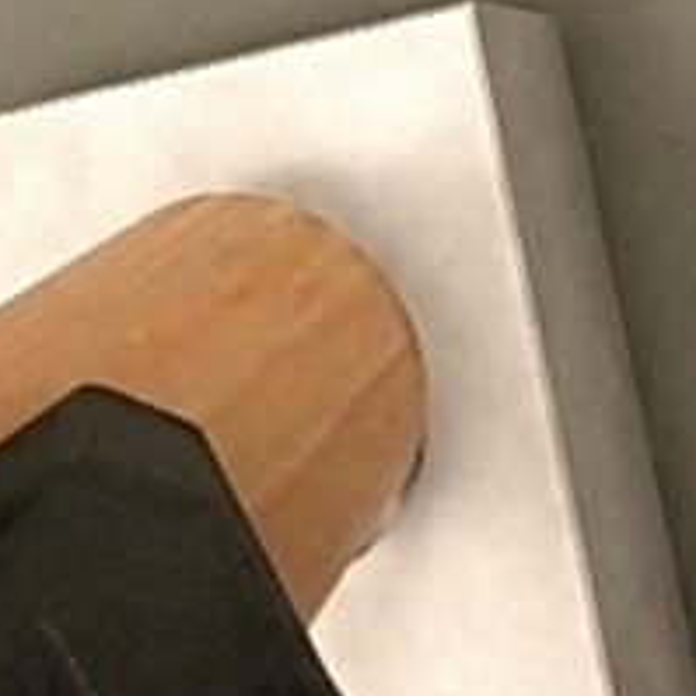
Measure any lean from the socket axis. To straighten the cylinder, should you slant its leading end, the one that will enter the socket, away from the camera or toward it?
toward

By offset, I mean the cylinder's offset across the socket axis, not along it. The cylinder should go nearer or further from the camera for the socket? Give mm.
Further, 6.1 mm.

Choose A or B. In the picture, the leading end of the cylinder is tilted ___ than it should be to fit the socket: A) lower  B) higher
B

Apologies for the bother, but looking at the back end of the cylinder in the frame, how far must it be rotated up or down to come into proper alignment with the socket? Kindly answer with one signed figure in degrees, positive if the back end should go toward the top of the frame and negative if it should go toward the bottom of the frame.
+14°

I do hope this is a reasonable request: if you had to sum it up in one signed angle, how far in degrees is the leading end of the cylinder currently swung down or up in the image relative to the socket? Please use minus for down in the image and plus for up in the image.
+14°

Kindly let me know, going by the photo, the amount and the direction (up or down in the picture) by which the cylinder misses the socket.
Up, 2.2 mm

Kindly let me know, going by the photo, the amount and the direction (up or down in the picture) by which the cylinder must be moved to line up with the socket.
Down, 2.2 mm

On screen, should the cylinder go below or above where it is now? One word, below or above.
below
